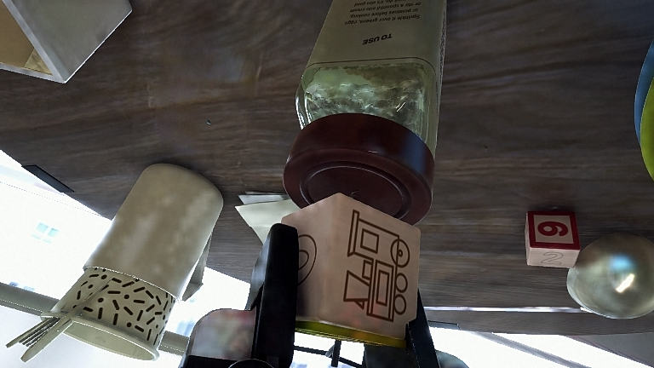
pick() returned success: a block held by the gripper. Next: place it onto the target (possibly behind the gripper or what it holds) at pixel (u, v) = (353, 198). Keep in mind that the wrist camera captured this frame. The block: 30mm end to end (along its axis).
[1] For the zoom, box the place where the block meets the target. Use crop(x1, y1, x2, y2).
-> crop(130, 40, 450, 360)
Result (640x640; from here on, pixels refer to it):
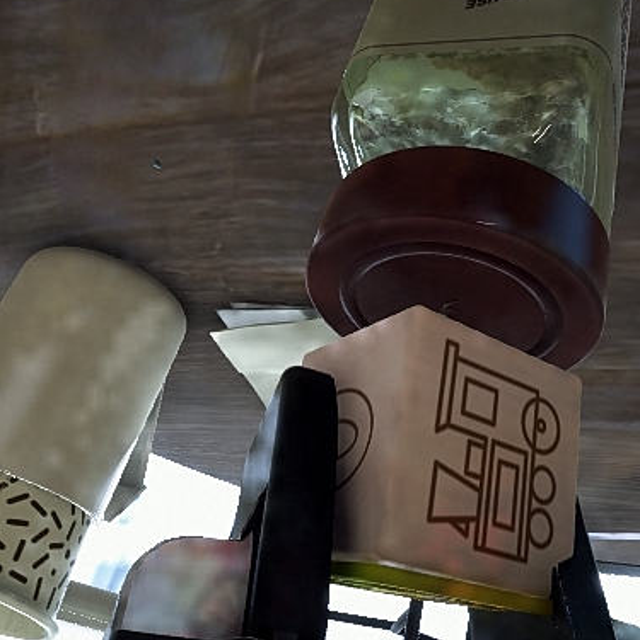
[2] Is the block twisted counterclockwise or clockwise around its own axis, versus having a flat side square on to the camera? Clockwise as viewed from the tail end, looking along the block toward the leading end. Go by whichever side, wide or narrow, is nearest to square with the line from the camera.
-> clockwise
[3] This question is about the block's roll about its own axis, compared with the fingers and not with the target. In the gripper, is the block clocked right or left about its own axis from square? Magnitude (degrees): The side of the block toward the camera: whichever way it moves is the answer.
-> 13° right
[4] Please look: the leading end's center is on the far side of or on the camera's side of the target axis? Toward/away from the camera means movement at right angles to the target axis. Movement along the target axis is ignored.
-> camera's side
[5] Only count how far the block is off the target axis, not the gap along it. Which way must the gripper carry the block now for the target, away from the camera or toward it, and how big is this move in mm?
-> Away from the camera, 2.7 mm.
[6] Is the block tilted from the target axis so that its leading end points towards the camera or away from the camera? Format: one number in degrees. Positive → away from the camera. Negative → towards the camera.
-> -9
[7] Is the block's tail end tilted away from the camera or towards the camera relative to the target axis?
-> away
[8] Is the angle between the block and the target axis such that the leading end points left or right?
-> left
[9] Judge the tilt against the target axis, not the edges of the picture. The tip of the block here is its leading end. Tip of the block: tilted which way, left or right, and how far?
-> 4° to the left
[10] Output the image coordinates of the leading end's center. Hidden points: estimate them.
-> (437, 363)
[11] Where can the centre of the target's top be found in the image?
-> (448, 317)
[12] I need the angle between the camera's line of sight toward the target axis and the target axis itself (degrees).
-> 58
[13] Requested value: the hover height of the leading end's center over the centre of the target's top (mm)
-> 9.5
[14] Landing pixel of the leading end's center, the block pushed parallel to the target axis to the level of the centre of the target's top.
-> (450, 307)
